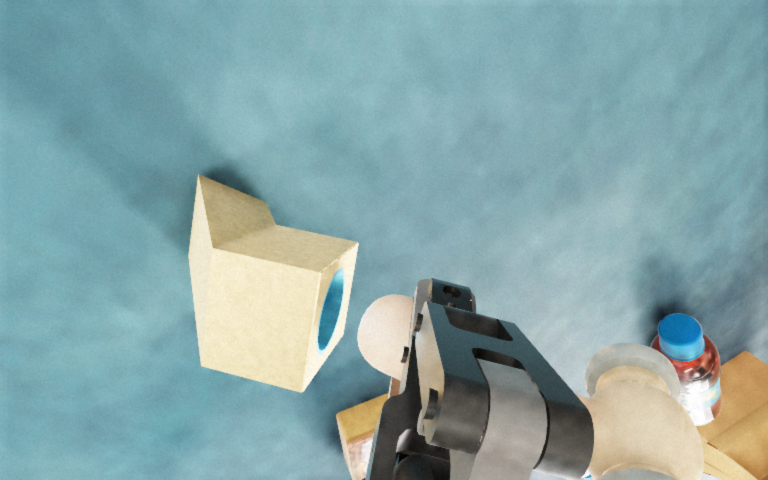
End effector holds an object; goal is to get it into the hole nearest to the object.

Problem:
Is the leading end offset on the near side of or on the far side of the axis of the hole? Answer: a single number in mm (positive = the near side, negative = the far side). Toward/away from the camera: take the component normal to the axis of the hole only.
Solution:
-2
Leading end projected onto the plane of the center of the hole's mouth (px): (332, 312)
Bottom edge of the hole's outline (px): (321, 350)
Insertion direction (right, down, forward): [-0.97, -0.20, 0.14]
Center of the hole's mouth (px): (331, 311)
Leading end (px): (362, 319)
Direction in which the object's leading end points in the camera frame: [-0.91, -0.36, 0.22]

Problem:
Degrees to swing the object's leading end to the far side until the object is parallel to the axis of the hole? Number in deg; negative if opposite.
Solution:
-3

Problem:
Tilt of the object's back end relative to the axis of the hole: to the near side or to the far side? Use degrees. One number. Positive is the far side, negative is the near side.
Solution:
-3
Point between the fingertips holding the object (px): (431, 336)
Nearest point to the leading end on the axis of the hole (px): (362, 318)

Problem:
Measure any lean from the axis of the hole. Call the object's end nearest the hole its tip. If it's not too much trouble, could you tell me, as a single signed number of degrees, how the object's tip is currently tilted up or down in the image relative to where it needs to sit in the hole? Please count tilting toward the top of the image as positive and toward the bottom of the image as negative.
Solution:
+10°

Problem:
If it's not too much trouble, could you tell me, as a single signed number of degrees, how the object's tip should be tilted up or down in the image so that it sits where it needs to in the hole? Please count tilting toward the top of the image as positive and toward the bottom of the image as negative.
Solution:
-10°
